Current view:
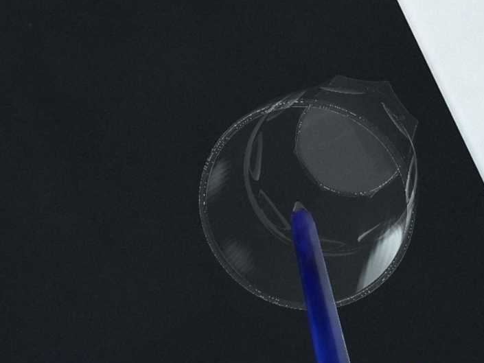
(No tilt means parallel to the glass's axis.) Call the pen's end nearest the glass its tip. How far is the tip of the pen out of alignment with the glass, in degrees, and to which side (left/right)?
17 degrees, left
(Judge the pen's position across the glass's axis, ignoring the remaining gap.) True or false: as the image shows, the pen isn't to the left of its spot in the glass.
False
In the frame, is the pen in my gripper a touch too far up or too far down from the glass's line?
up
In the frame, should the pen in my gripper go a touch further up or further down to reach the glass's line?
down
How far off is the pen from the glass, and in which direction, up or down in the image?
4.9 mm up
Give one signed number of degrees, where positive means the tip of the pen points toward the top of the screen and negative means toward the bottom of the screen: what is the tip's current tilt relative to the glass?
6
